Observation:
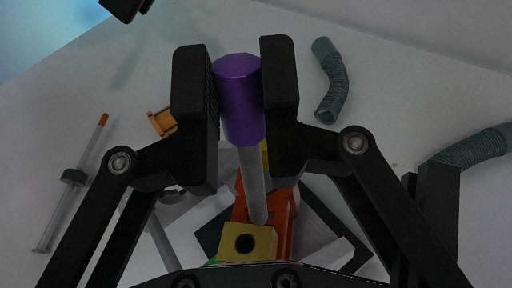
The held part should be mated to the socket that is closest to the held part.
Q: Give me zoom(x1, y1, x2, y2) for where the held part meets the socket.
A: zoom(210, 170, 320, 280)
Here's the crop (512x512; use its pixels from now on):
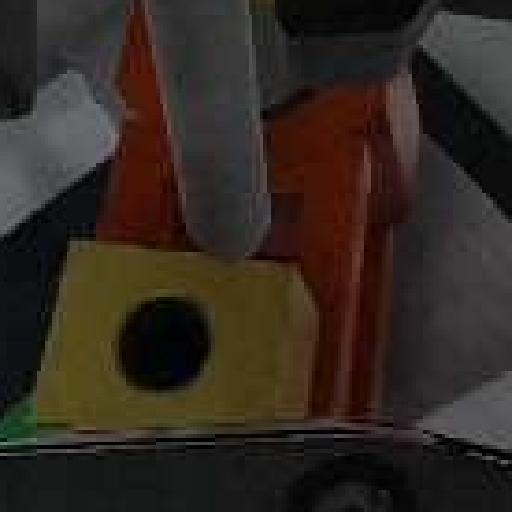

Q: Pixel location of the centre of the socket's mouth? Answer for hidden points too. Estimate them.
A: (163, 342)

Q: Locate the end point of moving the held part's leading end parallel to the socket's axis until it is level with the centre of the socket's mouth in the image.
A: (244, 264)

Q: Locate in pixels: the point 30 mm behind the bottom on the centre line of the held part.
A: (201, 39)

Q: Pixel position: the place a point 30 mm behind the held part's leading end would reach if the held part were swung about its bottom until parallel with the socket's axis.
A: (154, 103)

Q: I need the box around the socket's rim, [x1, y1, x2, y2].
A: [119, 297, 207, 389]

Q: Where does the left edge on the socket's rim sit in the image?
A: (119, 345)

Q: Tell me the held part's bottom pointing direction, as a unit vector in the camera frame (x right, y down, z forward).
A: [0.09, 0.72, 0.68]

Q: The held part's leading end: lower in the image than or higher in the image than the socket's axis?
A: higher

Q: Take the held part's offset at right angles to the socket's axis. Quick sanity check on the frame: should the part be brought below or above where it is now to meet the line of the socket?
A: Below

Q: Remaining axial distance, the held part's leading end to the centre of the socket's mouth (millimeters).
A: 6.6 mm

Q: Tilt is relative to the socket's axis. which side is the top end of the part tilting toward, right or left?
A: right

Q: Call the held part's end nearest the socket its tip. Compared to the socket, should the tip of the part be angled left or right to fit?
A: Right.

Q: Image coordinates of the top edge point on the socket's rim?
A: (164, 296)

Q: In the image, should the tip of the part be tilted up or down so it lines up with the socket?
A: up

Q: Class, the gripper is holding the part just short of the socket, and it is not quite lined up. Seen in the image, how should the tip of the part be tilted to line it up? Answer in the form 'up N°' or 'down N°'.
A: up 11°

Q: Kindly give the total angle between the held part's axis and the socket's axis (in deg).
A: 13 degrees
